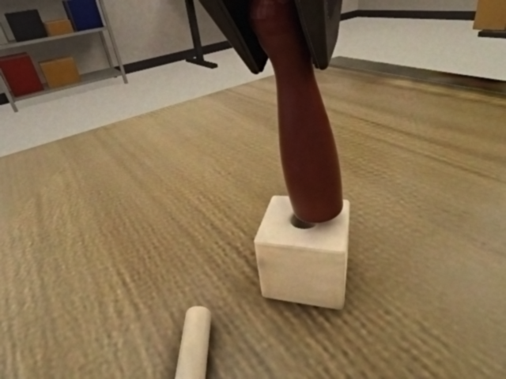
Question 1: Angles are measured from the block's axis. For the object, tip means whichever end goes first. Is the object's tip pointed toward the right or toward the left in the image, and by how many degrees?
Toward the right, 6°

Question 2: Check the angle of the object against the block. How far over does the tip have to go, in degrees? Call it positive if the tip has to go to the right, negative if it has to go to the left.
-6°

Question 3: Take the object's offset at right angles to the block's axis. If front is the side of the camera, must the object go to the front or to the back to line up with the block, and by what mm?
To the front, 1.9 mm.

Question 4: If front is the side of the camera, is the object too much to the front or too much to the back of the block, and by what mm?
Too much to the back, 1.9 mm.

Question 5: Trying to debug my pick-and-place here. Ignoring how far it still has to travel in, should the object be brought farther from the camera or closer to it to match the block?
Closer

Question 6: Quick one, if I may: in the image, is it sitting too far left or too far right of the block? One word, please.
right

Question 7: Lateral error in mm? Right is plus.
4.9 mm

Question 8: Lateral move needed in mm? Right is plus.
-4.9 mm
